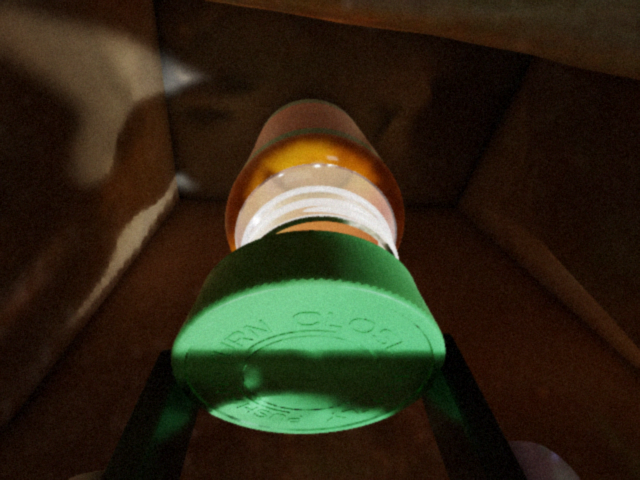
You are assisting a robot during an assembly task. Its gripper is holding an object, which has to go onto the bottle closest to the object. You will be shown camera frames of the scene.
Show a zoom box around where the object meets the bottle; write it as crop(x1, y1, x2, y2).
crop(190, 10, 570, 390)
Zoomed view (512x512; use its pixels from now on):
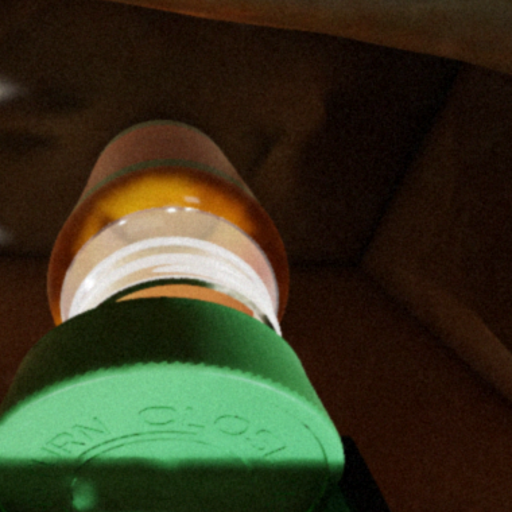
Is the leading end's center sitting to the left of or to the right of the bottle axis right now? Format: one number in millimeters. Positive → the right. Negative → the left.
-4.2
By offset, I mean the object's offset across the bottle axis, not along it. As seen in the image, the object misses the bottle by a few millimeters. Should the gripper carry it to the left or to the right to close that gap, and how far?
To the right, 4.2 mm
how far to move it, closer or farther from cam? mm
farther, 2.9 mm
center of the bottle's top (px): (176, 373)
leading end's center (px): (162, 418)
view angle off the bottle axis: 44 degrees
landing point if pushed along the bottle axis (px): (160, 366)
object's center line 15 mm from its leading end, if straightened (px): (163, 477)
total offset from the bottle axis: 5.1 mm
